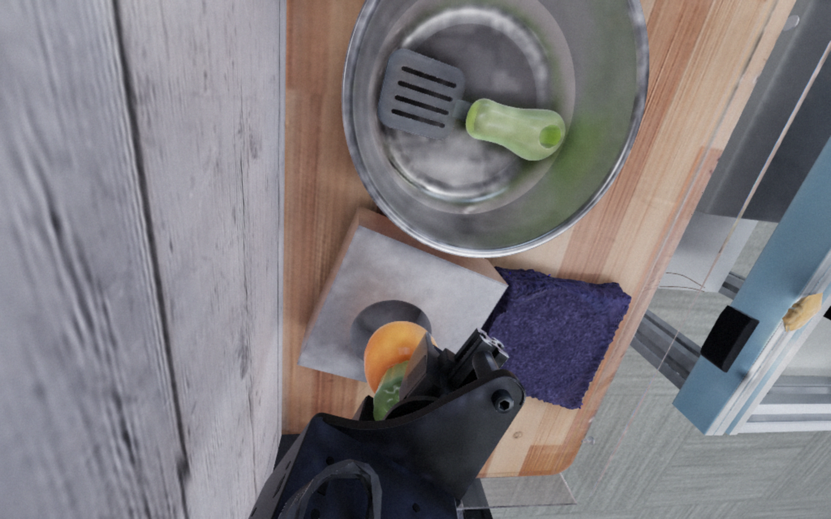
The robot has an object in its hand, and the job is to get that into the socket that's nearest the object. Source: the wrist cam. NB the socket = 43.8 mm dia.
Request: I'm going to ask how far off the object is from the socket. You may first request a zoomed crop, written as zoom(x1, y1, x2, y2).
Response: zoom(300, 270, 470, 440)
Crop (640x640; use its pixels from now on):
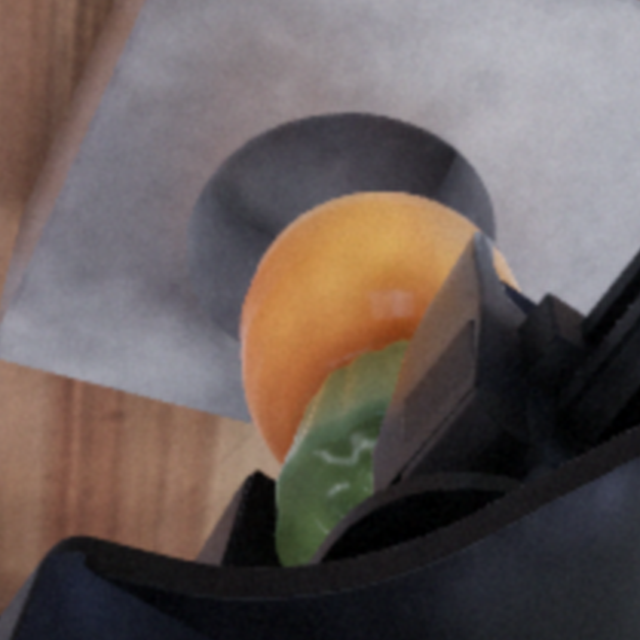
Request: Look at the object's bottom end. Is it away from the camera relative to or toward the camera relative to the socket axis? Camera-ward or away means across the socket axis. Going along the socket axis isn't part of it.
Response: Away
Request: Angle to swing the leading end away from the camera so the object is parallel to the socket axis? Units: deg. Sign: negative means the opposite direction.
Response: -8
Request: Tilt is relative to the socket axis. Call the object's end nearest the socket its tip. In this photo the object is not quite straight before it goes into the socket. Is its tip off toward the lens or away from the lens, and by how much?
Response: Away from the lens, 8°
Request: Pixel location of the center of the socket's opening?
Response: [343, 246]
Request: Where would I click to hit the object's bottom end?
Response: [377, 302]
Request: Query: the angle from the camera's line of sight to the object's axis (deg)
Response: 32°
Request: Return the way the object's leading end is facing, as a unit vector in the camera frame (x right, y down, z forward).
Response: [-0.14, -0.29, 0.95]
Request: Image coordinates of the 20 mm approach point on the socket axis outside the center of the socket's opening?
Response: [356, 342]
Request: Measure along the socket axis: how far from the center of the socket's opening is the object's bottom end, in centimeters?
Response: 0.2 cm
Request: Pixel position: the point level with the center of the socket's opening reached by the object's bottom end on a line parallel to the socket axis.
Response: [376, 293]
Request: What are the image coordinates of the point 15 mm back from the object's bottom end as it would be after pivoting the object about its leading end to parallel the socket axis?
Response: [389, 375]
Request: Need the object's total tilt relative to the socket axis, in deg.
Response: 8°
